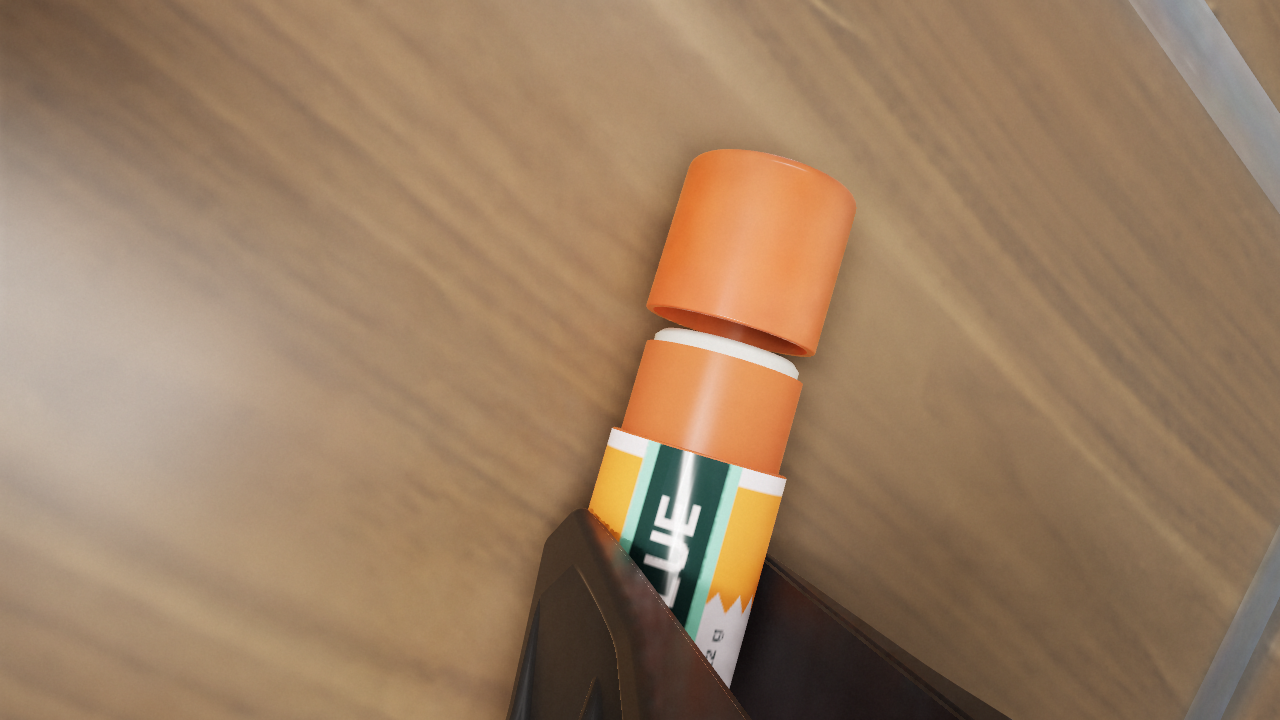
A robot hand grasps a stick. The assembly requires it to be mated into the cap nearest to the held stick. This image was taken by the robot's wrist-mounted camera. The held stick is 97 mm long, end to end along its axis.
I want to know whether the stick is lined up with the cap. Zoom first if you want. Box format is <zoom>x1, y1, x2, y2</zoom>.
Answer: <zoom>490, 210, 980, 700</zoom>
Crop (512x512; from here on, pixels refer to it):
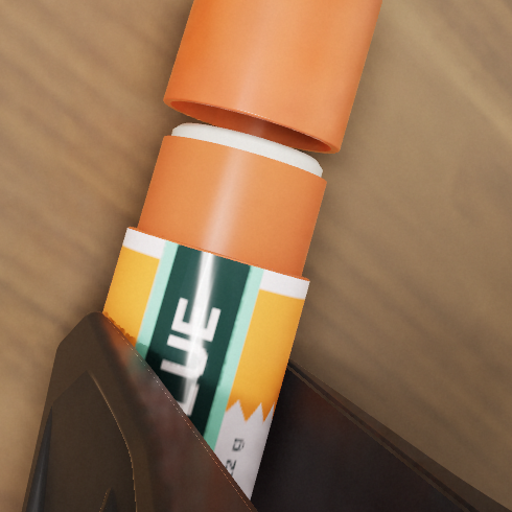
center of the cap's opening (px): (249, 127)
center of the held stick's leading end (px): (248, 144)
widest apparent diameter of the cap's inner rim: 167 px
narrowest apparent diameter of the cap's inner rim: 20 px
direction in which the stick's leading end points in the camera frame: [0.28, -0.96, 0.08]
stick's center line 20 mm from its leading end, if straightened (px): (209, 274)
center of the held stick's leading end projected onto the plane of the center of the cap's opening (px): (254, 126)
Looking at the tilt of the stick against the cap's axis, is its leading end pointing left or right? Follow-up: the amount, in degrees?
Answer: 0.8° left
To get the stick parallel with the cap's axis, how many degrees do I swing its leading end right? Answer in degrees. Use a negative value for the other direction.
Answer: 0.8
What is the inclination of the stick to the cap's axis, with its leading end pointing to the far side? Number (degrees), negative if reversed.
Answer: 1.8
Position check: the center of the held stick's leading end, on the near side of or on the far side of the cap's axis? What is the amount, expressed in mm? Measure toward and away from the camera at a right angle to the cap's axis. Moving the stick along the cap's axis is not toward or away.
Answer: 2.0 mm to the near side
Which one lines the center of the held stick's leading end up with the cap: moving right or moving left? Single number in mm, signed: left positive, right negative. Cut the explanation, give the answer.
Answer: 0.6
